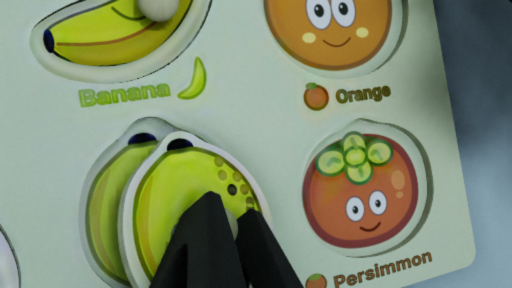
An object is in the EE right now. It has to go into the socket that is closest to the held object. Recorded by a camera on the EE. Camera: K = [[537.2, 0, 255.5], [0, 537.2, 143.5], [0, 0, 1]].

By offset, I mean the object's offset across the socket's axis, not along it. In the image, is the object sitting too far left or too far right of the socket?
Right
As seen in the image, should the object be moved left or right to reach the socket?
Left
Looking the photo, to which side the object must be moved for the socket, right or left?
Left
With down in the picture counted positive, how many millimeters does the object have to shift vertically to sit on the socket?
-4.6 mm
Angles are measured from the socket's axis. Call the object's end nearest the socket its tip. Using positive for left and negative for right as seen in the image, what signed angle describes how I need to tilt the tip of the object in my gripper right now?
-15°
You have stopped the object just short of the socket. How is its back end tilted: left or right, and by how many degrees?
Right, 15°
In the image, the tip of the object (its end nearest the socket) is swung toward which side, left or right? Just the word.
left
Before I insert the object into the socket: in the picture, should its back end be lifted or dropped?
Dropped
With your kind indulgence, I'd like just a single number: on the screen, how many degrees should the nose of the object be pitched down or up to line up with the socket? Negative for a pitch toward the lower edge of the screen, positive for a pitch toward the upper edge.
+13°
